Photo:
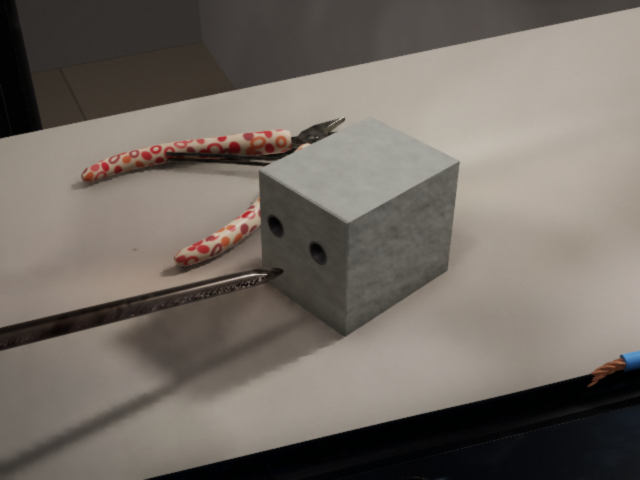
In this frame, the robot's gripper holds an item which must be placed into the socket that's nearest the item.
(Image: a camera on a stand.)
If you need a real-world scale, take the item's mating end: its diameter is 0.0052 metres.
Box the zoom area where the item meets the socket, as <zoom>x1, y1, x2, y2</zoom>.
<zoom>220, 190, 370, 340</zoom>
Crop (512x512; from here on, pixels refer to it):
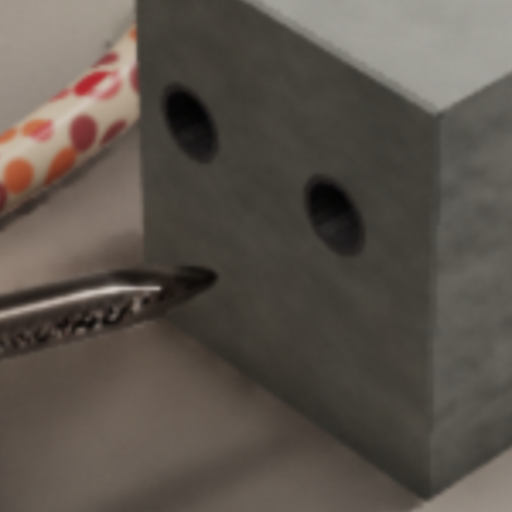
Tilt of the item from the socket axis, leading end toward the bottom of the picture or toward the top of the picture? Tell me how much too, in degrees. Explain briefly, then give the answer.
Leading end at (212,276)
10 mm back along its center line: (112,301)
If it were straight, that would be at (118,329)
The difference has a component of 27.9 px toward the top of the picture
At about 12.59 px/mm, that's 27.9 / 12.59 = 2.2 mm
Its back end leans asin(2.2 / 10) = 13° that way, so its leading end points toward the bottom of the picture
Answer: Down, 13°
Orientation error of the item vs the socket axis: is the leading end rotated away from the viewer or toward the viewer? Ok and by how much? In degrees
Away, 5°
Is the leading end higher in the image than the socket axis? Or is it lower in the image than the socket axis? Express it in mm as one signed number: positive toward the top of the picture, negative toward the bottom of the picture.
+0.6
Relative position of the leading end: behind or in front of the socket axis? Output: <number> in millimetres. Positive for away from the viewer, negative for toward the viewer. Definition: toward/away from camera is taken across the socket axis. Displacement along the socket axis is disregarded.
+0.8
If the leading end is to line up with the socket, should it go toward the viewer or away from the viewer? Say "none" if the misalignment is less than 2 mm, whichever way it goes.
none
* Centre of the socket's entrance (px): (334,216)
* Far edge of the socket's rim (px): (316,226)
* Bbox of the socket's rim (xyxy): [309, 182, 359, 249]
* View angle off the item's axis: 55°
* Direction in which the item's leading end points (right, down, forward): [0.77, -0.18, 0.61]
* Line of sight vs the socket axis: 57°
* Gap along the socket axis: 12.7 mm
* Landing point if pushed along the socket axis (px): (326,212)
